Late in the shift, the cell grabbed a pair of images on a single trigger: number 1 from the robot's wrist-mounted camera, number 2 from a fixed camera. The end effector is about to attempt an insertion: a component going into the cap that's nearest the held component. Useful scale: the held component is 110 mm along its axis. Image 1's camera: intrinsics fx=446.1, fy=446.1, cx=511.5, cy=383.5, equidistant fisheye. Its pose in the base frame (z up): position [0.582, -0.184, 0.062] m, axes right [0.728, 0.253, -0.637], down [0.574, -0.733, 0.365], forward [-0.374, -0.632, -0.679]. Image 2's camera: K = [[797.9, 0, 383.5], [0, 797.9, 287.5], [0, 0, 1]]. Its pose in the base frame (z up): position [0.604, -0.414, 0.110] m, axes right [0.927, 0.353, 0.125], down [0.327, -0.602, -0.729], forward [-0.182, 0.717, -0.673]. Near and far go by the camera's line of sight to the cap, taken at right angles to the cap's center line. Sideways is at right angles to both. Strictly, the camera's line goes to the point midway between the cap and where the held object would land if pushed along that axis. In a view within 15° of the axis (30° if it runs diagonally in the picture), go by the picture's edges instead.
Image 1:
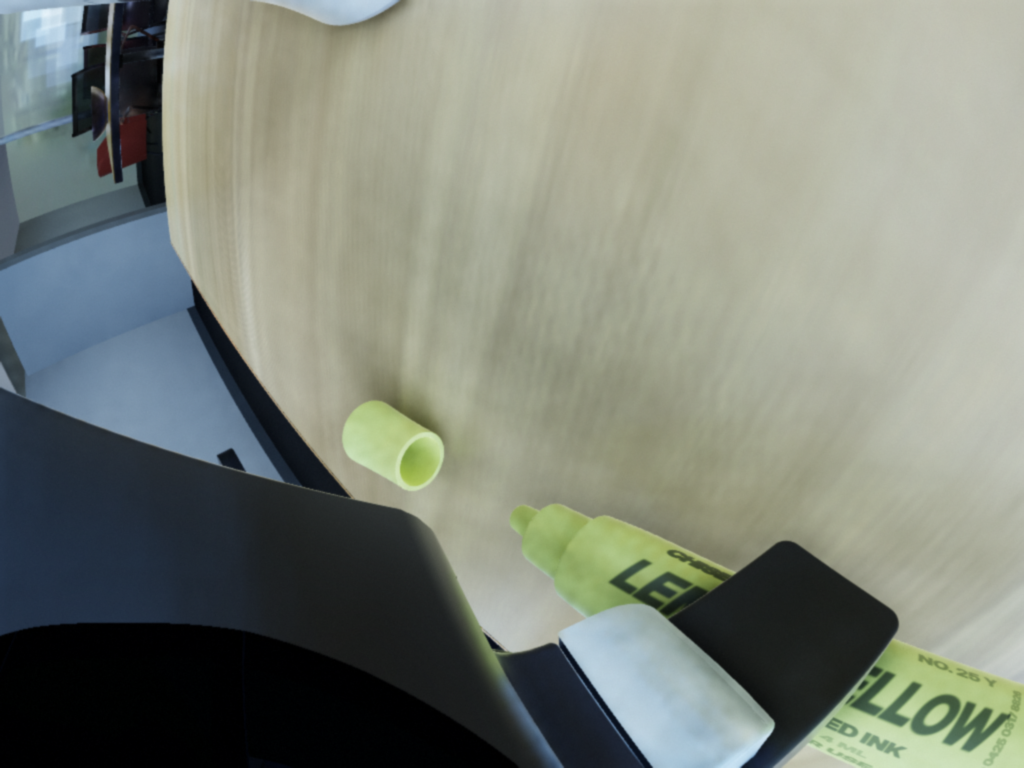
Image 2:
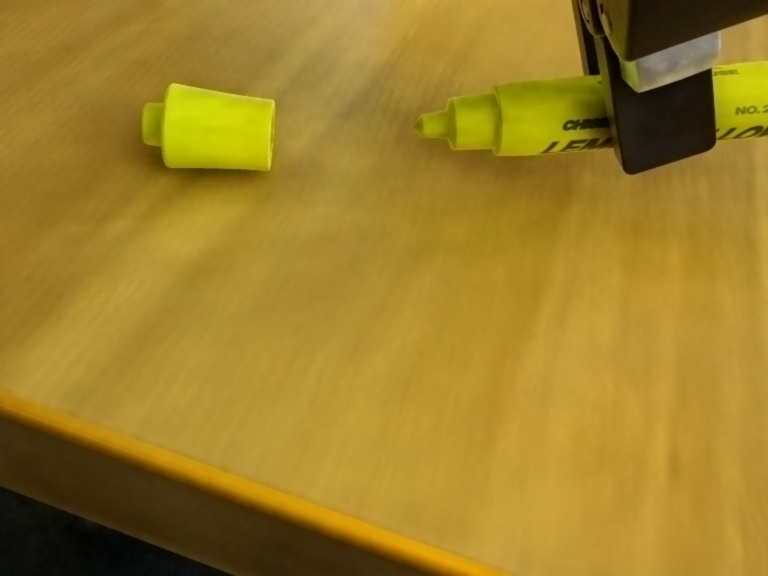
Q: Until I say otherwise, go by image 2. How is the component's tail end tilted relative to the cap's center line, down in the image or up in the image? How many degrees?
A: up, 10 degrees
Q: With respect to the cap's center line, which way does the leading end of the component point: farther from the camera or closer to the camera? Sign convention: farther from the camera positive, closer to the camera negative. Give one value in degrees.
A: 0
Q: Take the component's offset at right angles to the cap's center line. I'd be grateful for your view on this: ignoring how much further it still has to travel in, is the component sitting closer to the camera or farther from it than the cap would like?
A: farther
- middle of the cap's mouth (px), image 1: (420, 462)
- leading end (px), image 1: (512, 512)
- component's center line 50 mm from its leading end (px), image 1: (747, 645)
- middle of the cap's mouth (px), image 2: (271, 135)
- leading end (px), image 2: (412, 127)
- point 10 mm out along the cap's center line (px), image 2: (315, 139)
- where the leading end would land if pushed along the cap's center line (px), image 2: (273, 113)
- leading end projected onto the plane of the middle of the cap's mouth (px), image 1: (407, 454)
